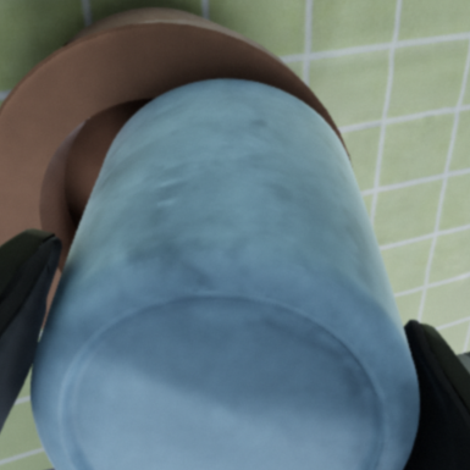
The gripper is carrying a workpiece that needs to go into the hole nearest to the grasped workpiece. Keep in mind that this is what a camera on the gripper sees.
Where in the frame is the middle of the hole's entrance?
(162, 221)
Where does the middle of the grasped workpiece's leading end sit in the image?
(225, 205)
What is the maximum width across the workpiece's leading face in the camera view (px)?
256 px
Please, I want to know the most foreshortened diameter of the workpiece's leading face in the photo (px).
234 px
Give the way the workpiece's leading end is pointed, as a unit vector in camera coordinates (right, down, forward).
[0.07, -0.32, 0.95]
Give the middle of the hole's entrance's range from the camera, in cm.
15.6 cm
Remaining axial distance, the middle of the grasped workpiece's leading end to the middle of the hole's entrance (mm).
2.8 mm
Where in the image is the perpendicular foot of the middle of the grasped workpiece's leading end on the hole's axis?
(160, 225)
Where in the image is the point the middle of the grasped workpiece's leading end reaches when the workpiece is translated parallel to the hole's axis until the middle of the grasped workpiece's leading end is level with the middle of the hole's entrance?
(225, 201)
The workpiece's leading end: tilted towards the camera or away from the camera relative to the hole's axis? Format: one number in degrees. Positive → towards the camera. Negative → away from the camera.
0
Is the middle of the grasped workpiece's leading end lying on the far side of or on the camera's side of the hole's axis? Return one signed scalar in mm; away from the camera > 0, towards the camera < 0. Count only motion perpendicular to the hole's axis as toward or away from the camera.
-10.2
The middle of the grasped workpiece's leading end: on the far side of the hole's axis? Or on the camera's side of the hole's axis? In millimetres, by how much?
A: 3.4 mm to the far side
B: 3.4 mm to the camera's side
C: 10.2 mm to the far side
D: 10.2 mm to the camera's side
D
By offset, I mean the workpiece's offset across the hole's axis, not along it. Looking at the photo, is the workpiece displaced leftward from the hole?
No
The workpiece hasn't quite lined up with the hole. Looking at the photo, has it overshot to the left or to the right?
It has overshot to the right.
